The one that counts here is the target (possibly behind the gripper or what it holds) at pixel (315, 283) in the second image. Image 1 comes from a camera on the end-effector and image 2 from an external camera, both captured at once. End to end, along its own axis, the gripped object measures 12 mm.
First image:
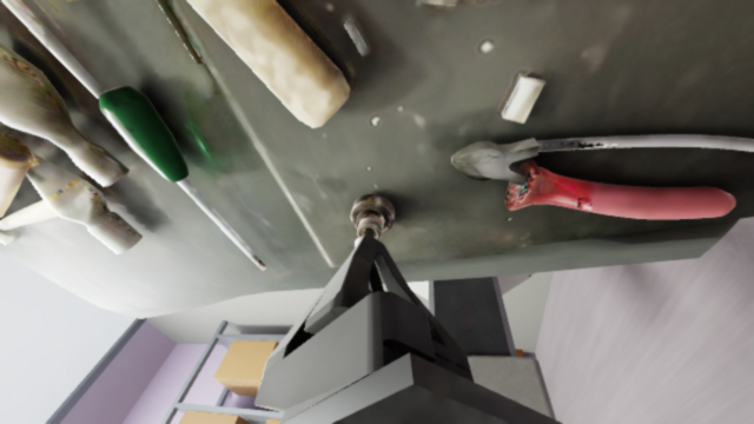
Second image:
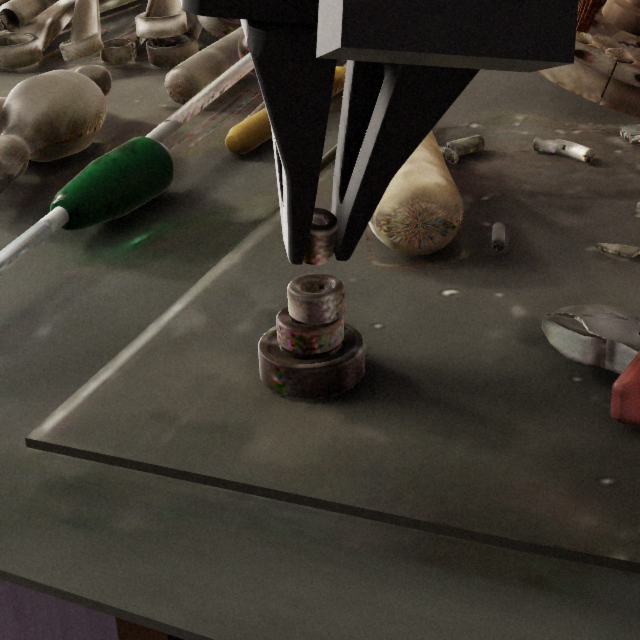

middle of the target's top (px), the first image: (369, 234)
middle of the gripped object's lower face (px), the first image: (363, 241)
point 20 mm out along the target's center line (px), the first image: (363, 258)
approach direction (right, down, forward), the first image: [0.13, -0.63, 0.77]
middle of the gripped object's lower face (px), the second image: (312, 254)
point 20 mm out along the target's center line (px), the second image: (312, 217)
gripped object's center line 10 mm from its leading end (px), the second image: (317, 225)
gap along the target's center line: 7.9 mm
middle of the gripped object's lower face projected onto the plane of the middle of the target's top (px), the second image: (314, 279)
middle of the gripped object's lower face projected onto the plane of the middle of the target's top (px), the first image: (365, 232)
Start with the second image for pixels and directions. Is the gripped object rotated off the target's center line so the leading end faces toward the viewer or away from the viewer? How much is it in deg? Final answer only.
away, 14°
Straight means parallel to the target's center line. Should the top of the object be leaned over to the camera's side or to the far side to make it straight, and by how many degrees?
To the far side, 14 degrees.
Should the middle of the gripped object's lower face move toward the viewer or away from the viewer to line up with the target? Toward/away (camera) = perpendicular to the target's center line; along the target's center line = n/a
toward
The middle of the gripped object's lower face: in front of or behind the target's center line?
behind
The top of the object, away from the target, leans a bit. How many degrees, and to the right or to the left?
10° to the right
